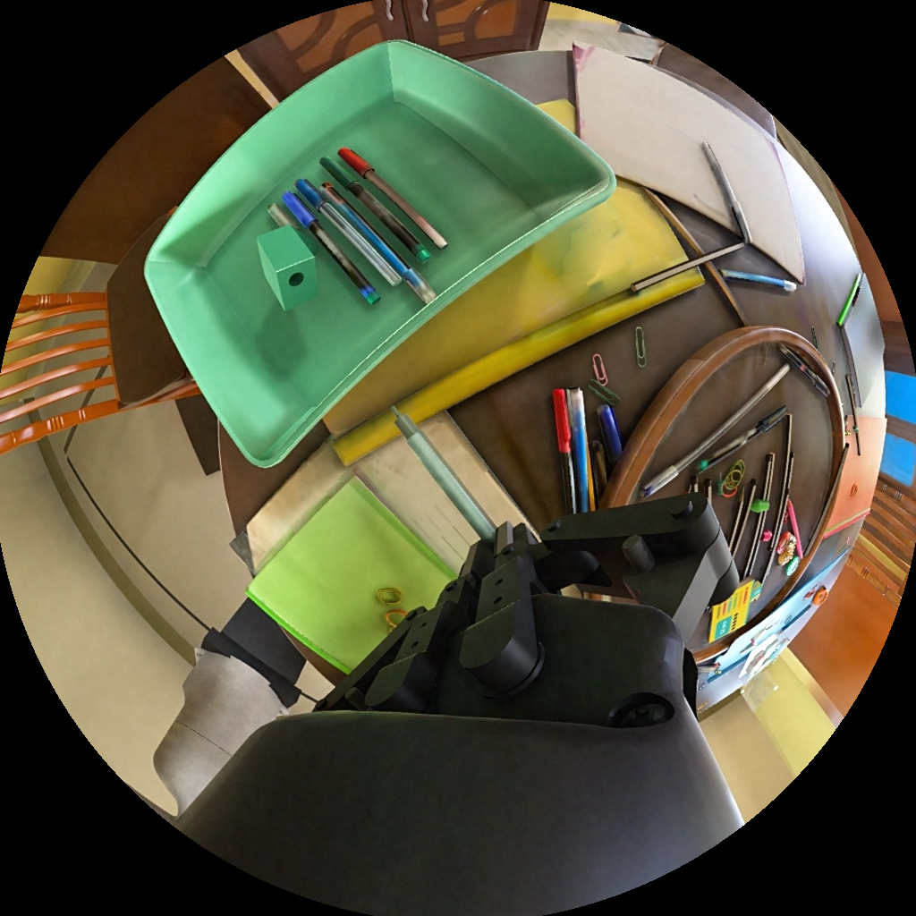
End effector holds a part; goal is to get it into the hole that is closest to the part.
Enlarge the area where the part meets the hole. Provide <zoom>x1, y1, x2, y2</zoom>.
<zoom>170, 180, 490, 500</zoom>
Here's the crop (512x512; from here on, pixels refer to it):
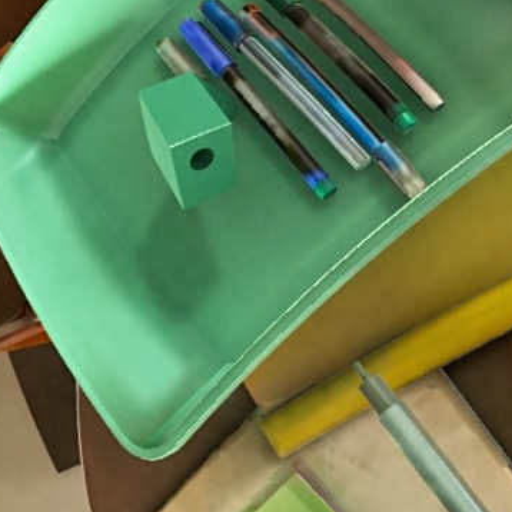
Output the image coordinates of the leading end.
[354, 362]
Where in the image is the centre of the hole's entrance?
[202, 159]
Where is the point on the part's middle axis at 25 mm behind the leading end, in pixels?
[403, 427]
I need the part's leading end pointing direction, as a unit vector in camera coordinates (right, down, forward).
[-0.61, -0.79, 0.02]
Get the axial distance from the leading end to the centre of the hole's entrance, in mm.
102
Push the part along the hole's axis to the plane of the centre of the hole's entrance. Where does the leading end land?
[217, 165]
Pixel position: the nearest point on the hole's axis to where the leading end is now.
[339, 362]
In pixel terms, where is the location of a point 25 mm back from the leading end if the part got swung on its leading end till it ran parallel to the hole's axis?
[401, 428]
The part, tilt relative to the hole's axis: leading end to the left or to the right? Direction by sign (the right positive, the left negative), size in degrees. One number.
-1
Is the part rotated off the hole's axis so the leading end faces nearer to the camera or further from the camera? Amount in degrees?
4° nearer
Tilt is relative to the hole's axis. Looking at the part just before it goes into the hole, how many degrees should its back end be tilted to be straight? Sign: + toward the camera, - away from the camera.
+4°
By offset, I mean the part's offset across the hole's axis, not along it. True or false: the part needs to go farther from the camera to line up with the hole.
False
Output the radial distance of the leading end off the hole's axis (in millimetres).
9
